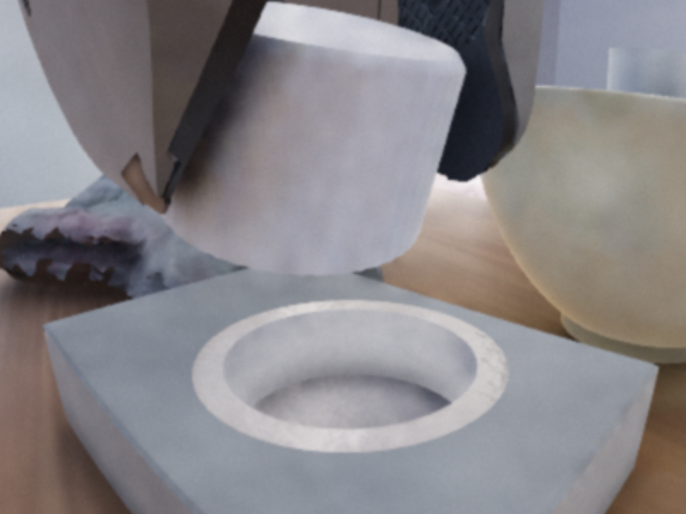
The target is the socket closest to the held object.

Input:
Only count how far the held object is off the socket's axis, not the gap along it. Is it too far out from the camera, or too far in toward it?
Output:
Too far in toward the camera, 3.7 mm.
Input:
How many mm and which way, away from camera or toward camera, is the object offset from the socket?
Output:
3.7 mm toward the camera.
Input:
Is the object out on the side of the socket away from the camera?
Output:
No
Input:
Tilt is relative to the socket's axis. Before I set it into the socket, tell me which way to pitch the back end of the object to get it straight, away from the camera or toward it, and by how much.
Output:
Away from the camera by 15.9°
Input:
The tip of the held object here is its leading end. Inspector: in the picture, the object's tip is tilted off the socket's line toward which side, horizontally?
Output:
Left
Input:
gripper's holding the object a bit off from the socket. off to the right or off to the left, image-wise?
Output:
to the left
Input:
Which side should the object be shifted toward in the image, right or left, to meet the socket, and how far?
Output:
Right, 8.3 mm
